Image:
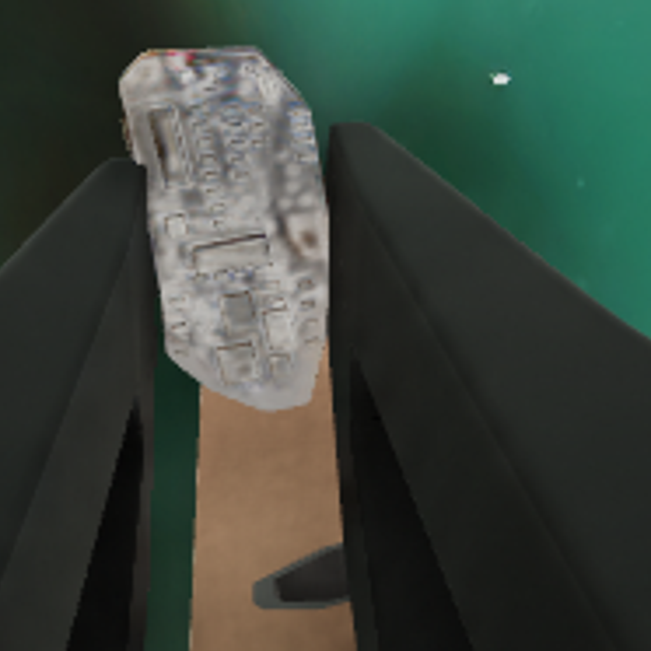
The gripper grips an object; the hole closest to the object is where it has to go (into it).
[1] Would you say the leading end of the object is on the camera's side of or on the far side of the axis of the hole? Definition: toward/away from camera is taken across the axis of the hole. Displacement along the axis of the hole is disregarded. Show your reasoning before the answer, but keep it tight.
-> Leading end at (279, 406), hole at (372, 563)
Gap along the axis ≈ 12.7 mm
Pushed straight in, it lands at (327, 537)
Its miss has a component of 42.7 px away from the camera
Scale that way ≈ 11.26 px/mm
Offset = 42.7 / 11.26 = 3.8 mm
=> Far side
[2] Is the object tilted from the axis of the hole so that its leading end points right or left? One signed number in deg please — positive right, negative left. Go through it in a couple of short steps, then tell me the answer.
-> Leading end at (279, 406)
20 mm back along its center line: (222, 160)
If it were straight, that would be at (190, 169)
The difference has a component of 32.9 px right
At about 15.69 px/mm, that's 32.9 / 15.69 = 2.1 mm
Its rear end leans asin(2.1 / 20) = 6° that way, so its leading end points left
=> -6
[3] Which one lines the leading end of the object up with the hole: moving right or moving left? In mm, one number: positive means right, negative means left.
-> +2.3
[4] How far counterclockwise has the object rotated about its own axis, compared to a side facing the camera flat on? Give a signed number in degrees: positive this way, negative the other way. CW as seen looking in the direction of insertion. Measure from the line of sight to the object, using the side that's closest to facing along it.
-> -7
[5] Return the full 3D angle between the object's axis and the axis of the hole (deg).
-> 6 degrees
